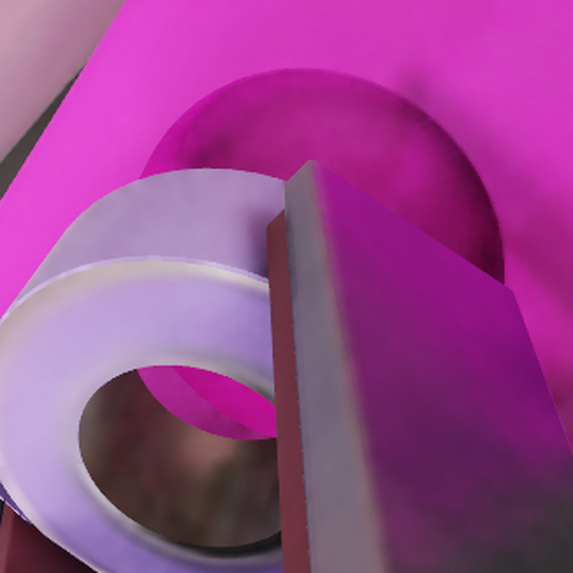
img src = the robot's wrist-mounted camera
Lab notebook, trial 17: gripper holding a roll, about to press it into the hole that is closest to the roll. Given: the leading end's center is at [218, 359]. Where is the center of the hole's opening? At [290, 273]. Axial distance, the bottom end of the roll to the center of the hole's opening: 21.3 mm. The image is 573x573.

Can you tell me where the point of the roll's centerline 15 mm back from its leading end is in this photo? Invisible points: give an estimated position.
[181, 449]
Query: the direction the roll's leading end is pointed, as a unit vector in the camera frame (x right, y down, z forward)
[0.24, -0.62, 0.75]
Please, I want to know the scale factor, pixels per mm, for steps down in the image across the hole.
7.7
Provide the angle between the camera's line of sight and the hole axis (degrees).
26.0°
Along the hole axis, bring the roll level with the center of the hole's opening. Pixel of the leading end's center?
[282, 295]
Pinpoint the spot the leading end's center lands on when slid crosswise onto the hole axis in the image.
[225, 334]
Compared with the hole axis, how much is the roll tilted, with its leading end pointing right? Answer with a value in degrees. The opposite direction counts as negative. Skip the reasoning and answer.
-8.3
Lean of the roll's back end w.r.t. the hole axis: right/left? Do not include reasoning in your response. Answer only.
Right
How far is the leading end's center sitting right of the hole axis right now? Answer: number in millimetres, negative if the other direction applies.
-0.9
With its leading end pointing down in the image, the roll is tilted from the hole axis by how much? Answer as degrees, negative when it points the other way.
-11.8
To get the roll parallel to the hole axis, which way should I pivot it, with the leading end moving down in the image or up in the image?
Down
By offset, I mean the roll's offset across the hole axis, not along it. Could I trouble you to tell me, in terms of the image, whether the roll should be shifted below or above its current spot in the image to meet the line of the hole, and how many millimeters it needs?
Above, 3.0 mm
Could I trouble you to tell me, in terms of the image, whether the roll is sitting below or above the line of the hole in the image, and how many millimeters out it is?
Below, 3.0 mm
